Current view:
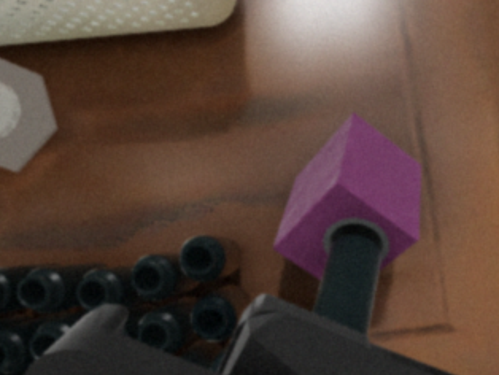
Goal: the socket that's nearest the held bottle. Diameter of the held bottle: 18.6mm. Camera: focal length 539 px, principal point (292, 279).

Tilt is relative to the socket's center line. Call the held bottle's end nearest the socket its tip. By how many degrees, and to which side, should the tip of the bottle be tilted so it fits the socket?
2° to the left
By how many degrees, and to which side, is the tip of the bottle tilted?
2° to the right
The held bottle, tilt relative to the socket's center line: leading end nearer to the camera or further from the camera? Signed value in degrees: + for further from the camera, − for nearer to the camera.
-4
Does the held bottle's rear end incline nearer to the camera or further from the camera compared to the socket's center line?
further
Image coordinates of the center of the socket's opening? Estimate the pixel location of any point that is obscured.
(355, 244)
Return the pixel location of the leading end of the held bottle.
(355, 252)
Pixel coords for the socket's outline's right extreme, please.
(382, 249)
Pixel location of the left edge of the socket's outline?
(329, 240)
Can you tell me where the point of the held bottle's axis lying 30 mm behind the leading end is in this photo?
(341, 316)
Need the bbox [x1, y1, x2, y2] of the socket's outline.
[329, 223, 382, 264]
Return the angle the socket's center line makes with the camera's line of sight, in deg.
40°
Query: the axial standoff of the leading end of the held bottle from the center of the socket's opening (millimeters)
5 mm
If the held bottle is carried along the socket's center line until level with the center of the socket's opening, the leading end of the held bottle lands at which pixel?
(357, 243)
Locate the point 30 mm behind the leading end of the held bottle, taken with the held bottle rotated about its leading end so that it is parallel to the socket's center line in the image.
(345, 313)
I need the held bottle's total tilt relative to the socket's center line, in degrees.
5°
